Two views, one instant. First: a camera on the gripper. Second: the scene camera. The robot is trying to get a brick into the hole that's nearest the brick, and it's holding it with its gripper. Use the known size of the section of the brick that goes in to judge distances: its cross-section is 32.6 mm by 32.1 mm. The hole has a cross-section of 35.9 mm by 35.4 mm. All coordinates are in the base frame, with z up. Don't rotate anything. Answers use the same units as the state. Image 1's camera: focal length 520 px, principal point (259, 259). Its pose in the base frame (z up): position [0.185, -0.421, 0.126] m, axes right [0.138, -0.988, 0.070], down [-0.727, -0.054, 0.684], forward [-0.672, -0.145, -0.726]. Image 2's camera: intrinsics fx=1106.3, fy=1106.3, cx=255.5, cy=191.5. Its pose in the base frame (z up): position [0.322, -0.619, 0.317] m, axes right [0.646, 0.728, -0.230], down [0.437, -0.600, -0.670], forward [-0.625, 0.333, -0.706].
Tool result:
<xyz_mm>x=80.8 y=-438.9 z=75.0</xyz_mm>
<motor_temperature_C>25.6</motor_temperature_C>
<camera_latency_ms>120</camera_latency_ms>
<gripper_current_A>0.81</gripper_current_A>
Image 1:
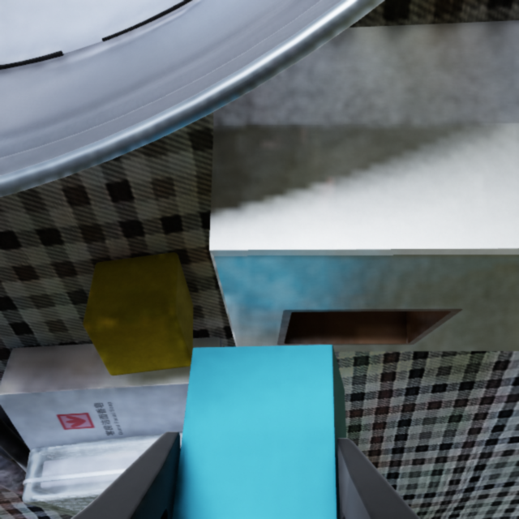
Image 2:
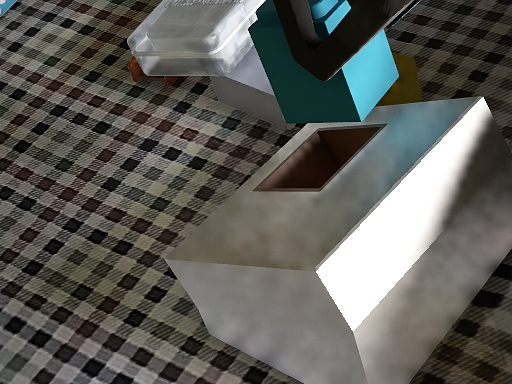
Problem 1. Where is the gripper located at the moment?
x=80.8 y=-438.9 z=75.0

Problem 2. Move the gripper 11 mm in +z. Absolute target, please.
x=80.8 y=-438.9 z=86.0

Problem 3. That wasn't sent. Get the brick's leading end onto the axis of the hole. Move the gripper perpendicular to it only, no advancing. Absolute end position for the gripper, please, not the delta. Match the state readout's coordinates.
x=83.2 y=-459.9 z=76.2
